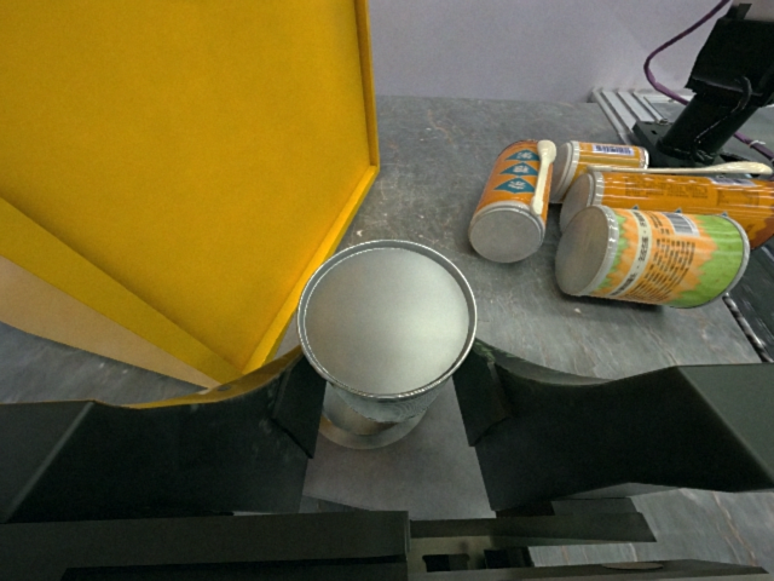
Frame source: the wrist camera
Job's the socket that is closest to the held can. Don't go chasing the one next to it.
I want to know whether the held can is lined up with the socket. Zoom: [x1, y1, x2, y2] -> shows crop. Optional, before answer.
[290, 220, 550, 480]
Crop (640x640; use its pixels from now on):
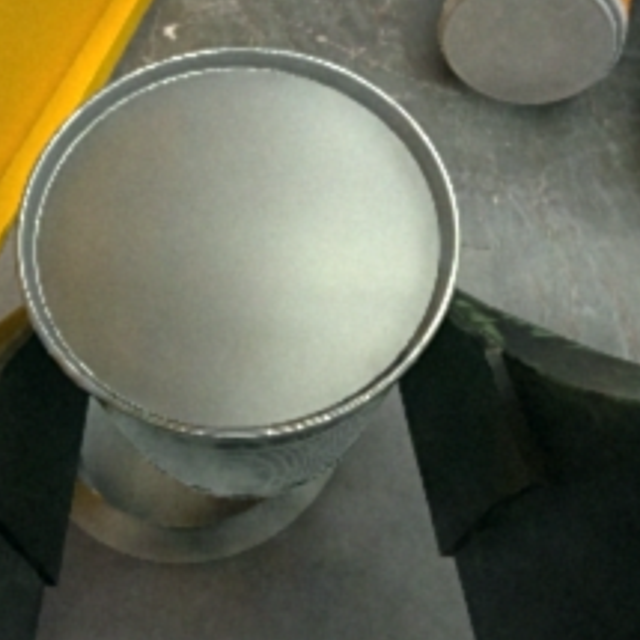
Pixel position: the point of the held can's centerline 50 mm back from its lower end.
[238, 249]
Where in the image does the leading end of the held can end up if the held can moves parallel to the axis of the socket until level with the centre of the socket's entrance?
[245, 372]
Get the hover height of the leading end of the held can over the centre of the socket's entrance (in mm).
18.9 mm
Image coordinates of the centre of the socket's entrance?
[190, 373]
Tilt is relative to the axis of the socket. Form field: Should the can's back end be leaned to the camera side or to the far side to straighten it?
The back end should be leaned 5° to the far side.
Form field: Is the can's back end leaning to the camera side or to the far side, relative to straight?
The back end leans 5° to the camera side.
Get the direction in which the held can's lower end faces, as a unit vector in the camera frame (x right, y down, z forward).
[0.02, 0.55, 0.83]
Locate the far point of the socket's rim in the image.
[172, 258]
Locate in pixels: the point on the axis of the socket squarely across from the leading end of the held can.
[182, 345]
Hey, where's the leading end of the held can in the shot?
[243, 343]
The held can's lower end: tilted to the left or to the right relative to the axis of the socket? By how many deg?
0 deg
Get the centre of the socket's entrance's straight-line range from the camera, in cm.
17.4 cm
